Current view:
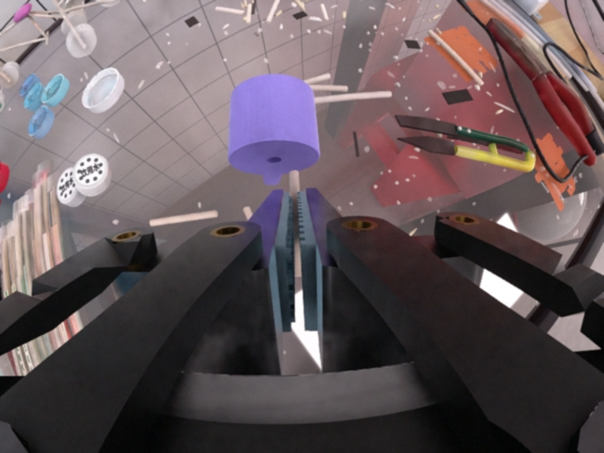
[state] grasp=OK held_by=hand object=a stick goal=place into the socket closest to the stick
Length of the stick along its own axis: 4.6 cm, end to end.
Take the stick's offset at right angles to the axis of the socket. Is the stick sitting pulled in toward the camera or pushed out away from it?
Pulled in toward the camera, 3 mm.

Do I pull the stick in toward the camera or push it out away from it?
Push it out away from the camera, 3 mm.

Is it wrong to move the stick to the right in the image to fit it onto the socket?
Yes

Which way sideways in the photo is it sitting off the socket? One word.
right
